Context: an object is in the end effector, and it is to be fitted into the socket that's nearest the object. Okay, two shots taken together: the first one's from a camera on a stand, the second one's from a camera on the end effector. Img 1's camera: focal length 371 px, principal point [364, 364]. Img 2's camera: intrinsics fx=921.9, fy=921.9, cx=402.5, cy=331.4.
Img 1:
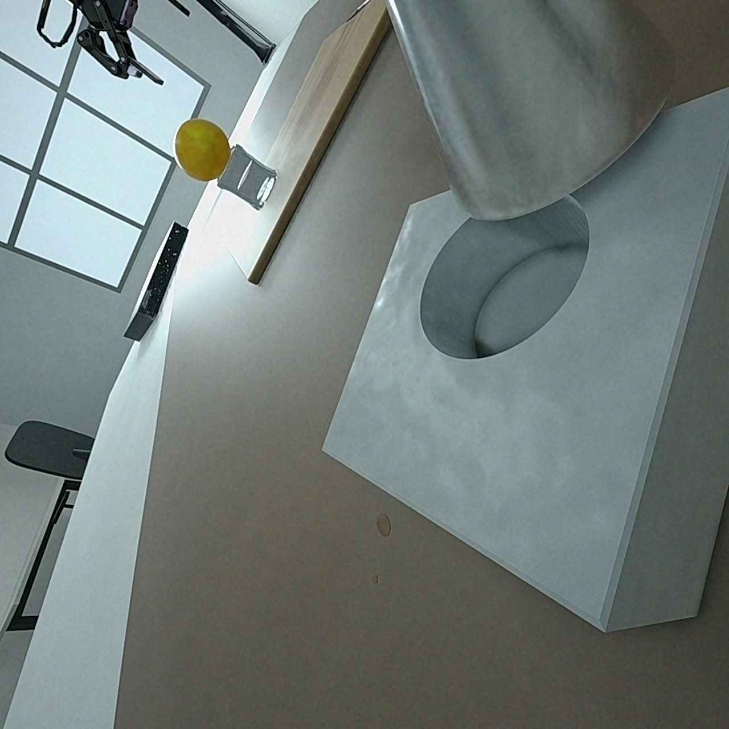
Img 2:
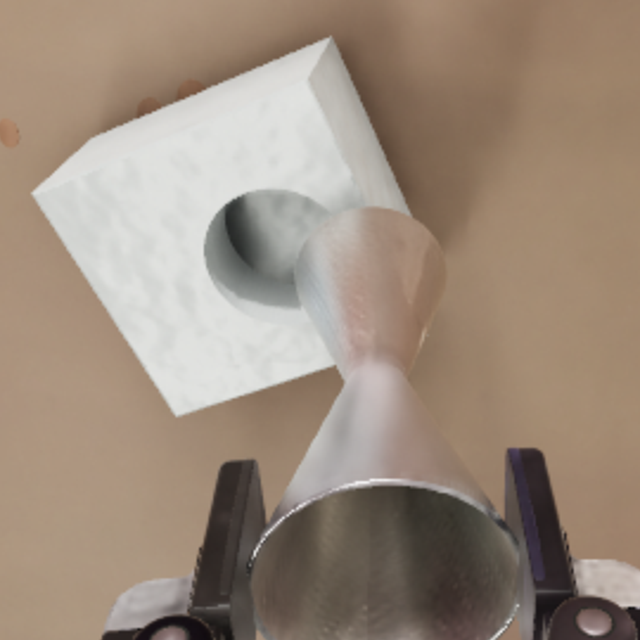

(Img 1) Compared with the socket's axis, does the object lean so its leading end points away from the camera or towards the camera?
towards
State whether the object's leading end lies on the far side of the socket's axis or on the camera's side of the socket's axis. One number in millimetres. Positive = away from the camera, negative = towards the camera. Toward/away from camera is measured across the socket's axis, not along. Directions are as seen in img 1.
10
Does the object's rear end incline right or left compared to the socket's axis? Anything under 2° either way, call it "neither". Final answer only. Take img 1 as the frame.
right
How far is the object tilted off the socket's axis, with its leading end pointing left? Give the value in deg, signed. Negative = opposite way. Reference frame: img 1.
6
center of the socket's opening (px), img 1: [489, 272]
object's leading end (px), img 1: [544, 134]
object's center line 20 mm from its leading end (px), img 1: [497, 43]
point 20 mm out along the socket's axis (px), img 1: [433, 227]
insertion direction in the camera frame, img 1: [0.76, 0.33, 0.56]
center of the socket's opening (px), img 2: [278, 259]
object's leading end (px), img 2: [371, 277]
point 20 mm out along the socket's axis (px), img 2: [265, 292]
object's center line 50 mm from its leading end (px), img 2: [375, 375]
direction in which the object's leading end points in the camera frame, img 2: [-0.05, -0.51, 0.86]
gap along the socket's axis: 9 mm
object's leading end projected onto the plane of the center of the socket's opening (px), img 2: [374, 262]
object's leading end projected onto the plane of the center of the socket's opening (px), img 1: [564, 162]
